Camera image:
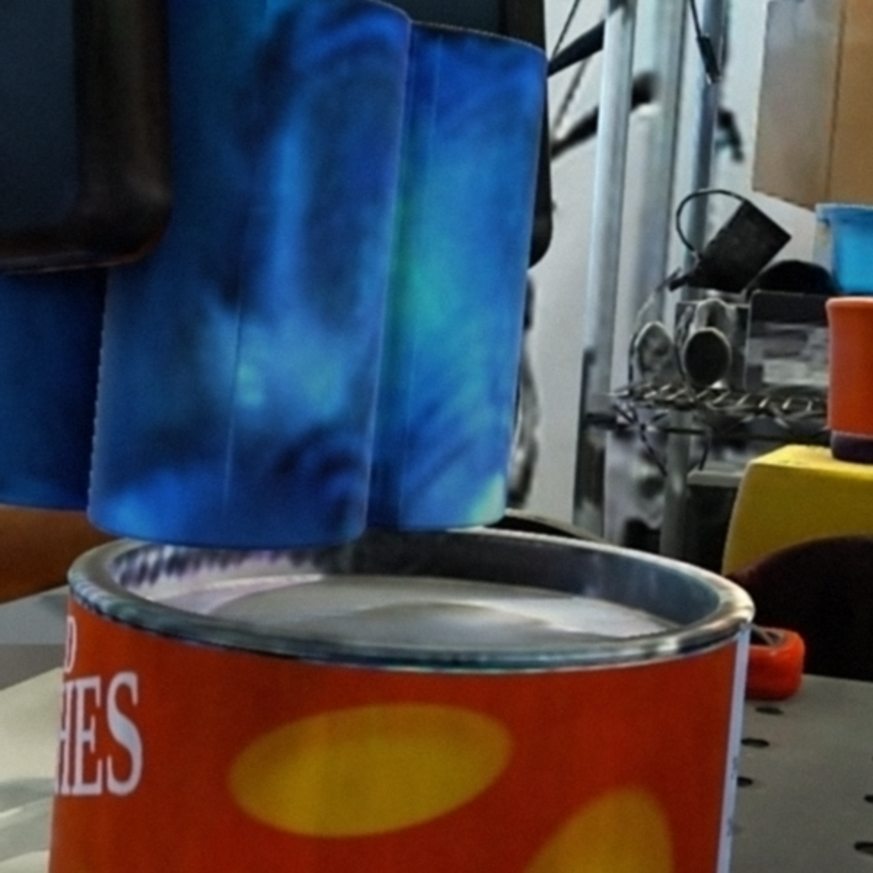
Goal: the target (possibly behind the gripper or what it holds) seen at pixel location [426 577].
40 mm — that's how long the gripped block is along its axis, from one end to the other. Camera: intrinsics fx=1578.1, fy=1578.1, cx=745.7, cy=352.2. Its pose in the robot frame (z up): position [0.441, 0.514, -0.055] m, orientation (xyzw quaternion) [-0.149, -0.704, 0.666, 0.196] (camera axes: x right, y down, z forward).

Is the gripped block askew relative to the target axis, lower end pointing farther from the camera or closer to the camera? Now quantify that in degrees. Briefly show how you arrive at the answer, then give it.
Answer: Lower end at (239, 500)
30 mm back along its center line: (270, 140)
If it were straight, that would be at (263, 139)
The difference has a component of 0.6 px closer to the camera
At about 1.16 px/mm, that's 0.6 / 1.16 = 0.5 mm
Its rear end leans asin(0.5 / 30) = 1° that way, so its lower end points farther from the camera
Answer: 1° farther
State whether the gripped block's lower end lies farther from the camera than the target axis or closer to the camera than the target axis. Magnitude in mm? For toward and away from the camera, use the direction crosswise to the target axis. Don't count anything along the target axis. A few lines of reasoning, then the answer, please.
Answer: Lower end at (239, 500), target at (426, 577)
Gap along the axis ≈ 9.8 mm
Pushed straight in, it lands at (231, 617)
Its miss has a component of 44.5 px closer to the camera
Scale that way ≈ 2.25 px/mm
Offset = 44.5 / 2.25 = 19.8 mm
Answer: 19.8 mm closer
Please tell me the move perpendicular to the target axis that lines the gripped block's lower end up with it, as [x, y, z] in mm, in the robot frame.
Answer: [-21.2, -15.0, 0.0]
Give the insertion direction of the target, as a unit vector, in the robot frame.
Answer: [0.00, 0.00, -1.00]
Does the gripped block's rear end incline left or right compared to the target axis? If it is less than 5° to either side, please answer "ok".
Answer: ok
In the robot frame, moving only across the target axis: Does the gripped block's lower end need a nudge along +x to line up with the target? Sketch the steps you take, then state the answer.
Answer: Move right ≈ 16.8 mm, along [-0.97, 0.25, 0.00]
Move farther from the camera ≈ 19.8 mm, along [-0.25, -0.97, 0.00]
x: 16.8 × -0.97 + 19.8 × -0.25 = -21.2 mm
Answer: no
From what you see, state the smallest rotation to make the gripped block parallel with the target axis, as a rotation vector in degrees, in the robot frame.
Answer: [1, 1, 0]
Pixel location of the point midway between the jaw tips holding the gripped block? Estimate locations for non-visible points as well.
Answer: (273, 274)
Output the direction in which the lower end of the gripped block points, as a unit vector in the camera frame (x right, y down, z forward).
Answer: [-0.10, 0.99, 0.05]
